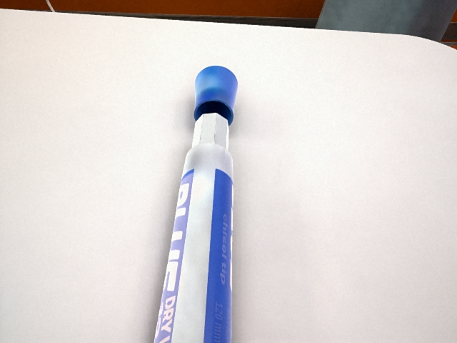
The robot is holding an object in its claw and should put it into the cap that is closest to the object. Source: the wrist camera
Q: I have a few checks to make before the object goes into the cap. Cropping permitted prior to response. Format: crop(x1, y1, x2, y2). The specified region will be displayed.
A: crop(150, 60, 310, 220)
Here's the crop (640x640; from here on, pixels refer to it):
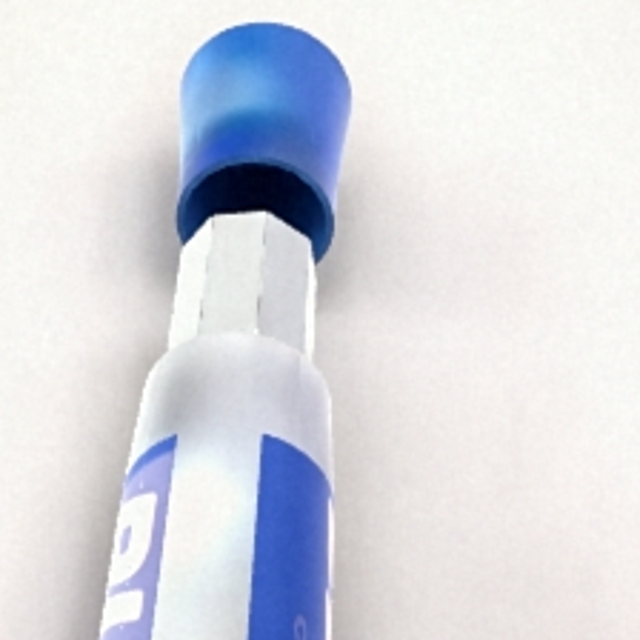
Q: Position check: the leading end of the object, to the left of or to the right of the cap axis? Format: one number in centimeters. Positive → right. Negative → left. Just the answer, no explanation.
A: 0.0
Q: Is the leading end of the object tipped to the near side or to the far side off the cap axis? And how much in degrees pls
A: 1 degree to the near side
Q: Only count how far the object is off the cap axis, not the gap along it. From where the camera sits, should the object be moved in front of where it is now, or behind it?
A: behind
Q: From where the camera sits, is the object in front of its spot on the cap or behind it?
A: in front
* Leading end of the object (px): (249, 265)
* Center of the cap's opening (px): (255, 223)
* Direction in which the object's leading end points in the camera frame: [0.03, -0.70, 0.71]
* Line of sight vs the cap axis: 36 degrees
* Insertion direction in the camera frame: [0.03, -0.69, 0.72]
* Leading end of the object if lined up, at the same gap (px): (250, 278)
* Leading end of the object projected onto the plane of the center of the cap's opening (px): (254, 210)
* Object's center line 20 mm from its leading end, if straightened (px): (236, 408)
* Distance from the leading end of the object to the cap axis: 0.2 cm
